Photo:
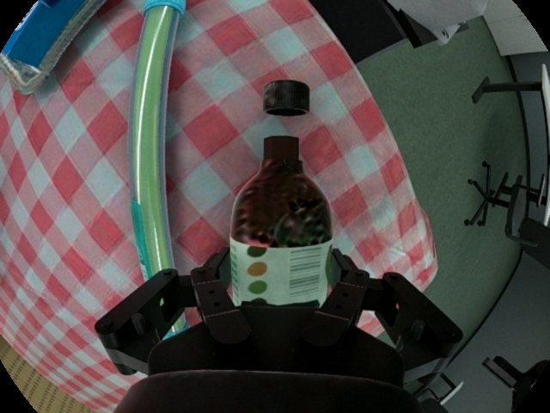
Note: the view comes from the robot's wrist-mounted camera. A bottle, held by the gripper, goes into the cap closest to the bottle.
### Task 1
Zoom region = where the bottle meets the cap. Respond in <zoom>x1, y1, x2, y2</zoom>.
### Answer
<zoom>190, 90, 380, 280</zoom>
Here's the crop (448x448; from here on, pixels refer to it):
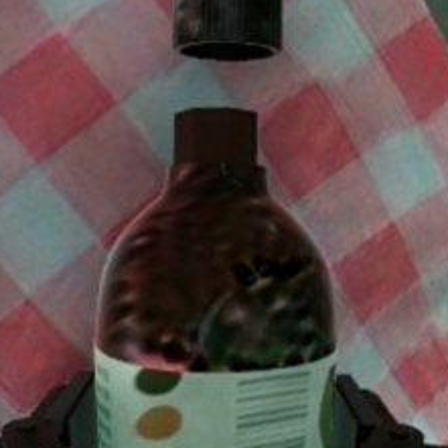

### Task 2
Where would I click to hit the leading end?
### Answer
(217, 115)

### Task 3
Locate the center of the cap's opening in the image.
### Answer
(226, 52)

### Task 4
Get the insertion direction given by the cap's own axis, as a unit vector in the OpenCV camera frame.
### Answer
[0.02, -0.97, -0.24]

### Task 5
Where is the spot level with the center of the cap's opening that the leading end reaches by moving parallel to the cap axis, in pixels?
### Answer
(218, 55)

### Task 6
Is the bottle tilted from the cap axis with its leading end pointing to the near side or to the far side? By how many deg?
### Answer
Far side, 8°

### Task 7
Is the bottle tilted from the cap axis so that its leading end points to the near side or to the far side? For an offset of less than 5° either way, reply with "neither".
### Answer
Far side

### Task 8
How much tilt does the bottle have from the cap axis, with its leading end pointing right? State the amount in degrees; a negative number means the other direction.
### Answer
-1

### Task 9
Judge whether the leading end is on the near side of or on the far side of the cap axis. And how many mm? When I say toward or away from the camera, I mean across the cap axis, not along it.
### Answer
Hard to tell from this view: probably between 2.0 mm to the far side and 14.0 mm to the far side. I'd look again from closer, or from another side.
